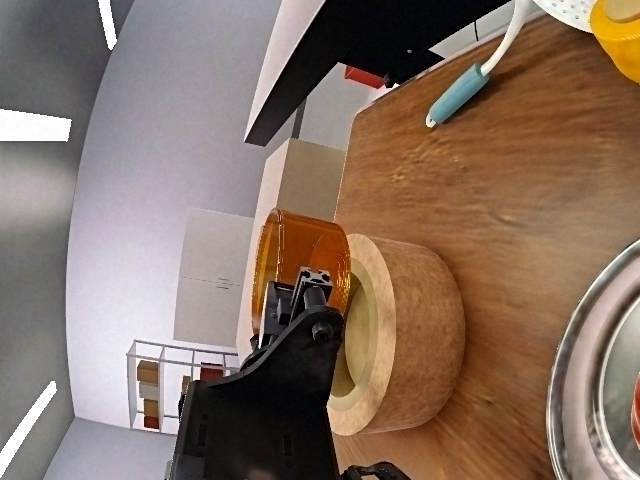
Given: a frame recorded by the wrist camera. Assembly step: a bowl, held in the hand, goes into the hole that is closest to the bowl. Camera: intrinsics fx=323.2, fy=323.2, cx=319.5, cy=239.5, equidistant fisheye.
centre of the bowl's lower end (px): (325, 283)
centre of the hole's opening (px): (338, 333)
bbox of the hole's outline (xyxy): [316, 270, 369, 397]
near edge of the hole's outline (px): (369, 341)
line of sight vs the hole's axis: 66°
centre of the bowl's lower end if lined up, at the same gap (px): (320, 332)
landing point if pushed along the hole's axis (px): (342, 285)
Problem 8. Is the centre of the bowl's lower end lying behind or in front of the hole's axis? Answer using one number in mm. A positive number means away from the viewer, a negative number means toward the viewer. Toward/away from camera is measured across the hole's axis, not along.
1
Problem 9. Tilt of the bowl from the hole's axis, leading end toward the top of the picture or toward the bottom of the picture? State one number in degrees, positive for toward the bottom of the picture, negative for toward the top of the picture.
0
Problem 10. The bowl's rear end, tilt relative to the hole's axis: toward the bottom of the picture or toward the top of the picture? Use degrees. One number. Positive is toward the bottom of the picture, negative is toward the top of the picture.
0
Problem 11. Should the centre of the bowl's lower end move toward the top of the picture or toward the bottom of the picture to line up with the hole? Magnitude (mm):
32 mm down
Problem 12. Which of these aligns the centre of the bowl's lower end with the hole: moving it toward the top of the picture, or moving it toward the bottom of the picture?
down
